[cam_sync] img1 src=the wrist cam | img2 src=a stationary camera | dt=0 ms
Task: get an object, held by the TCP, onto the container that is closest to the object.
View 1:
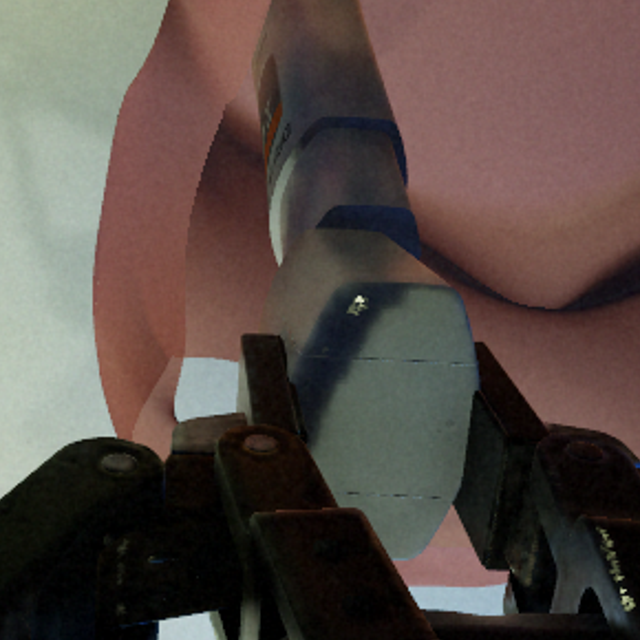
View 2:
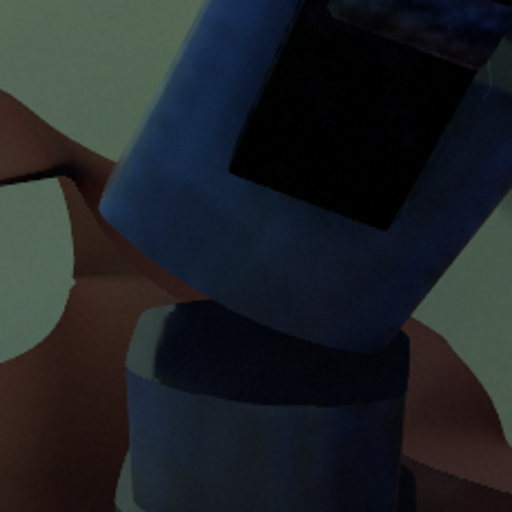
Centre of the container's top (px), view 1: [352, 286]
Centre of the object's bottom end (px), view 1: [332, 343]
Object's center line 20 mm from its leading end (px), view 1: [351, 377]
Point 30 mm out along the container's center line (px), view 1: [373, 394]
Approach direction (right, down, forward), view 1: [0.01, -0.70, 0.71]
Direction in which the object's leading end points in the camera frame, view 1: [0.00, -0.31, 0.95]
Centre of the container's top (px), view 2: [267, 349]
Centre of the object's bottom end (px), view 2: [246, 253]
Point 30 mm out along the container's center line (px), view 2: [270, 171]
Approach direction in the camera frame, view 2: [0.09, 0.84, 0.54]
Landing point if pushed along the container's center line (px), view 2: [245, 327]
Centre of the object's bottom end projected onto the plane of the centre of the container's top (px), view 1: [324, 298]

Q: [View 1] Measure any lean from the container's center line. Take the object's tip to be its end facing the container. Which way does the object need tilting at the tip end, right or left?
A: Right

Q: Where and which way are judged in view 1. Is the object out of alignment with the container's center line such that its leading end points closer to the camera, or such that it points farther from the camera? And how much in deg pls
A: 26.0° farther

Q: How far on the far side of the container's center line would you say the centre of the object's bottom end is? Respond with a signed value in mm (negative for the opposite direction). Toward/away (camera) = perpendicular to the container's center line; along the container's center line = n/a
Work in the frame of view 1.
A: 2.0

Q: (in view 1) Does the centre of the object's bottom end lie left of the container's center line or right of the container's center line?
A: Left

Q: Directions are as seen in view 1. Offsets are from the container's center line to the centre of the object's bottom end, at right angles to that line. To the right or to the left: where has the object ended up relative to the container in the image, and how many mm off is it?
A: To the left, 5.9 mm

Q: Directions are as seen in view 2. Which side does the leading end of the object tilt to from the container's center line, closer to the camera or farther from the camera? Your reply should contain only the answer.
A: Farther

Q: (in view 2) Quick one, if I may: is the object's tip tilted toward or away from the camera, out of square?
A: Away
